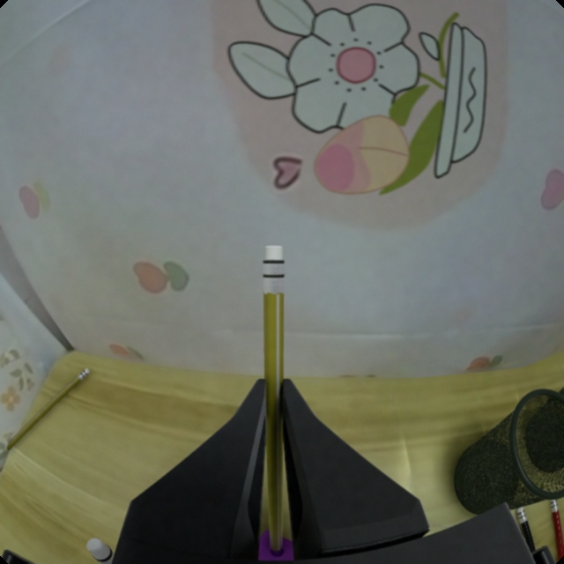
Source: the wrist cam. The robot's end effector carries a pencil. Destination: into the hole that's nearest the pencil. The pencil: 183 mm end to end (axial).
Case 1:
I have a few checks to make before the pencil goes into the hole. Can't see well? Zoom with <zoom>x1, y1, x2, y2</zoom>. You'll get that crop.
<zoom>230, 464, 330, 564</zoom>
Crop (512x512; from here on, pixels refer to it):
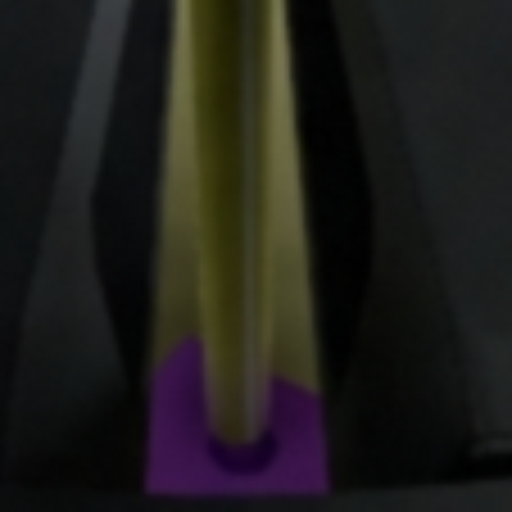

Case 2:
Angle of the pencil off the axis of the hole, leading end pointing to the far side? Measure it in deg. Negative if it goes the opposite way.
-5

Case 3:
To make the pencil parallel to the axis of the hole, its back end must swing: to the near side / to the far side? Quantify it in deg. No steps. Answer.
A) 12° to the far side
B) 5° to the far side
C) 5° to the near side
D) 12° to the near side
C

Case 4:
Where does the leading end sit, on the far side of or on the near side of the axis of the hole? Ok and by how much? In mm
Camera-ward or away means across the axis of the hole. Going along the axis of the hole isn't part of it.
3.8 mm to the far side

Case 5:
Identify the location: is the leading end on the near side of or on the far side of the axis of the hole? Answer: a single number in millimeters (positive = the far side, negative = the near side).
3.8
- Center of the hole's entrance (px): (242, 447)
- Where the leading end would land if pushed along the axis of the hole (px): (238, 424)
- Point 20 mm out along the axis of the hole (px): (241, 387)
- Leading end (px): (238, 423)
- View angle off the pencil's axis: 29°
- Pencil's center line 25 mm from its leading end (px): (236, 330)
